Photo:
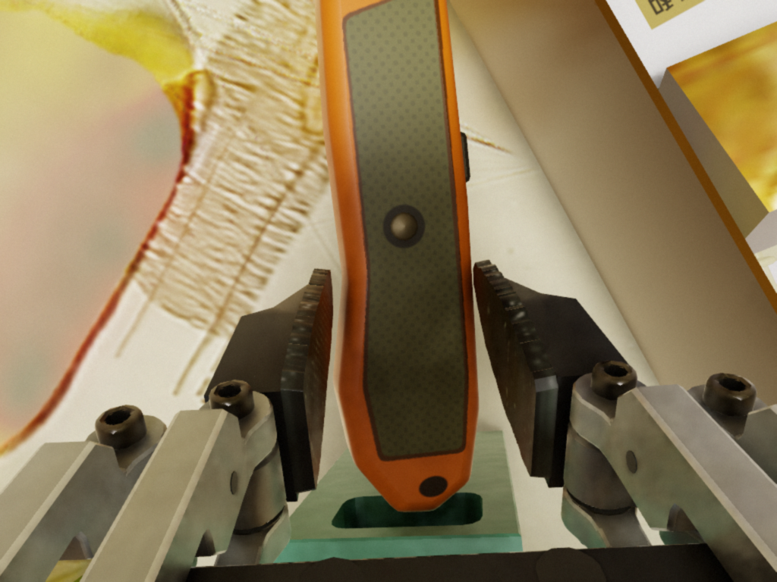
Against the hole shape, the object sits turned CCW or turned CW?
CCW
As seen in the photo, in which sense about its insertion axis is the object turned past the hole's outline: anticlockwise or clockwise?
anticlockwise
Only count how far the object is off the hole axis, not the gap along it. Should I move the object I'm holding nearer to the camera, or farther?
I should move it farther.
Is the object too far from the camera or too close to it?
Too close to the camera, by 2 mm.
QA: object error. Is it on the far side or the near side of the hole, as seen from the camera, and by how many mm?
Near side, 2 mm
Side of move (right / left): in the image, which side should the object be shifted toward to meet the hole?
Left
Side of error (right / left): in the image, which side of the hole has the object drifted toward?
Right
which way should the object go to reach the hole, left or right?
left
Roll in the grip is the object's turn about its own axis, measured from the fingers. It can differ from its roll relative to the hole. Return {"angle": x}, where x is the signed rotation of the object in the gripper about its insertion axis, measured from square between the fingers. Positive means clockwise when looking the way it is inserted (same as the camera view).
{"angle": -12}
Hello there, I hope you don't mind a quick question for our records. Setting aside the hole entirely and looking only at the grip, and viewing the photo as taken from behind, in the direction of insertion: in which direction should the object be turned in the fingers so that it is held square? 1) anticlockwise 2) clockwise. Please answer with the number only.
2
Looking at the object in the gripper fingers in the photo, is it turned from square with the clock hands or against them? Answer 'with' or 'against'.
against
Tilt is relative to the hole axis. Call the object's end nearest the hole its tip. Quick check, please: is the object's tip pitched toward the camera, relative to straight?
No
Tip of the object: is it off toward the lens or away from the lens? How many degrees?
Away from the lens, 9°
